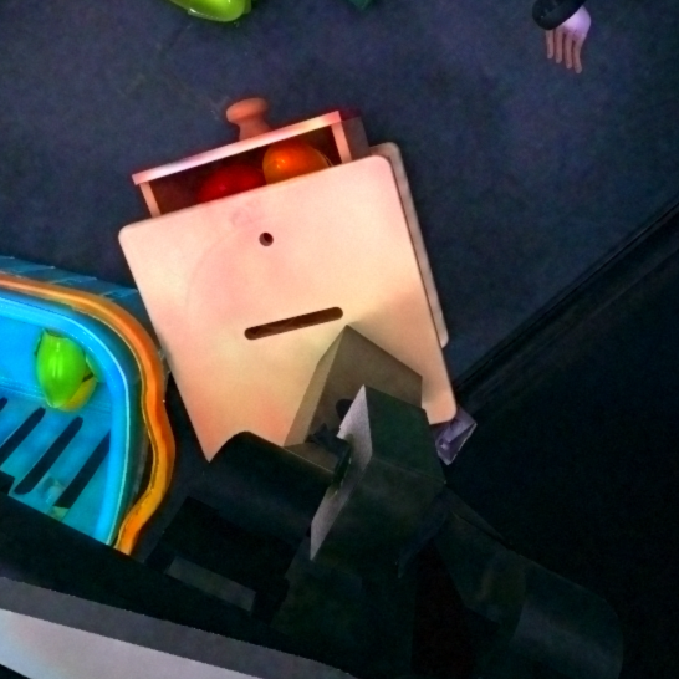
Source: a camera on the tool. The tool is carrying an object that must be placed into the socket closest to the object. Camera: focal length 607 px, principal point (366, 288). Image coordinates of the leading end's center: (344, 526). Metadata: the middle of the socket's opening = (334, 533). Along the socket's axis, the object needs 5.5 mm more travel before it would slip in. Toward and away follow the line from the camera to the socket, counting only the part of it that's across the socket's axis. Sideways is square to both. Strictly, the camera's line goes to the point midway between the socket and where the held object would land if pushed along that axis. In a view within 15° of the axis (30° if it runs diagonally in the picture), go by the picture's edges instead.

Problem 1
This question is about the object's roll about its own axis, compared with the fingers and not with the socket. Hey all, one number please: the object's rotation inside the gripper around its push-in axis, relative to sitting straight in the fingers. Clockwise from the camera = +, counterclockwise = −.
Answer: -10°
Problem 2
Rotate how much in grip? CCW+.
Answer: -10°
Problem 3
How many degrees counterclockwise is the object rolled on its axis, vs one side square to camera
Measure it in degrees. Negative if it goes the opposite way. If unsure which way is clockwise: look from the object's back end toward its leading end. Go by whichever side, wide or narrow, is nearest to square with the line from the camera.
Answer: 22
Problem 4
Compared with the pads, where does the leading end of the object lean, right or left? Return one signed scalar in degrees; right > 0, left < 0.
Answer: 0
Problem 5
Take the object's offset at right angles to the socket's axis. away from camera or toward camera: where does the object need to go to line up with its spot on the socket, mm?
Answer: away from camera, 2.1 mm
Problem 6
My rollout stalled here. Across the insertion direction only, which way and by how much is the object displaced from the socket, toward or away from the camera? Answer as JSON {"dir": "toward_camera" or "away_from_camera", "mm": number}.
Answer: {"dir": "toward_camera", "mm": 2.1}
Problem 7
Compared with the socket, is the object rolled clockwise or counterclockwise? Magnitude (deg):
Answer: 9° counterclockwise
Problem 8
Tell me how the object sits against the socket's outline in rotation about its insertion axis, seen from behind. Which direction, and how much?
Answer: Counterclockwise, 9 degrees
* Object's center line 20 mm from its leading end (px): (374, 475)
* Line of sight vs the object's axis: 54°
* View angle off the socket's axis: 54°
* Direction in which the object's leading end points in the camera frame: [-0.45, 0.85, 0.28]
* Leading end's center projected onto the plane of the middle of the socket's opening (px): (333, 538)
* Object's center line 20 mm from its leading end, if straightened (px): (382, 481)
